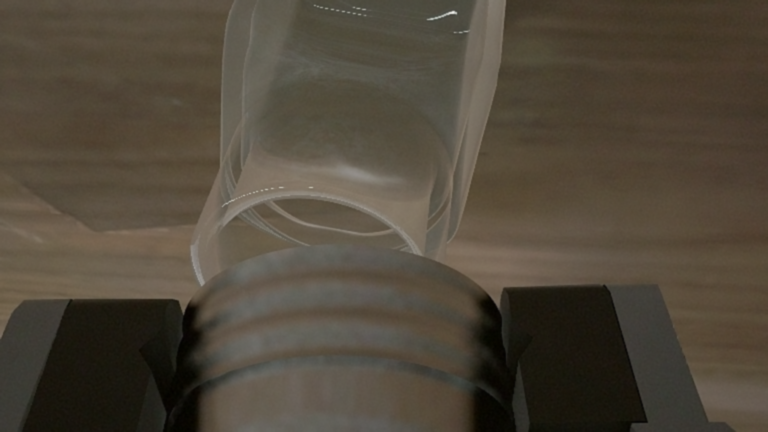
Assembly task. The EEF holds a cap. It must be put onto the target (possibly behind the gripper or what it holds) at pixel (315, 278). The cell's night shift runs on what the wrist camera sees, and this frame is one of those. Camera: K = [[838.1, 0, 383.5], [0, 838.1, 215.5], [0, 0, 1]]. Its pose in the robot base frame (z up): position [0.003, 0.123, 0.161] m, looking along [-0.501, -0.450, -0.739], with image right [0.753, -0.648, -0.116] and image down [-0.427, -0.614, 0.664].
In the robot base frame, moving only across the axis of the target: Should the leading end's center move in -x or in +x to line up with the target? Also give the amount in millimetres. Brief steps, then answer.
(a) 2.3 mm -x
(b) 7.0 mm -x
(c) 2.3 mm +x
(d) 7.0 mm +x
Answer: Move right ≈ -4.6 mm, along [0.62, -0.78, 0.00]
Move away from the camera ≈ 5.3 mm, along [-0.78, -0.62, 0.00]
x: -4.6 × 0.62 + 5.3 × -0.78 = -7.0 mm
Answer: b
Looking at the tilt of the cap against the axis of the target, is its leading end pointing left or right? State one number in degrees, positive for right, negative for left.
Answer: -8
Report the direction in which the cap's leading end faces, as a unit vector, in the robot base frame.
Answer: [0.01, 0.19, -0.98]
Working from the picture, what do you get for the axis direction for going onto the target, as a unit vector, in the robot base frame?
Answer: [0.00, 0.00, -1.00]
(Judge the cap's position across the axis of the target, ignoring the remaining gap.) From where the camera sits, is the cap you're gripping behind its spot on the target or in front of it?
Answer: In front
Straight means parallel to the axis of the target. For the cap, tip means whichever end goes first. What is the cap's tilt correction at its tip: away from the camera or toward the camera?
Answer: The tip needs 7° away from the camera.
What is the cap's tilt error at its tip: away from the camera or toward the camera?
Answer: The tip is off by 7° toward the camera.
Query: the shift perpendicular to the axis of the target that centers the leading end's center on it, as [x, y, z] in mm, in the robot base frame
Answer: [-7.0, 0.3, 0.0]
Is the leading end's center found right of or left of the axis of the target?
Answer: right
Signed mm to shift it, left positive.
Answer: 4.6 mm
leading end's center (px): (344, 340)
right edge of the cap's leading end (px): (497, 353)
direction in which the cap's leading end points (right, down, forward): [-0.01, -0.77, 0.63]
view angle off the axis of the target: 47°
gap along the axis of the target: 12.6 mm
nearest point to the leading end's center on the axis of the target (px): (294, 362)
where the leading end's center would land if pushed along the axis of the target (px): (360, 255)
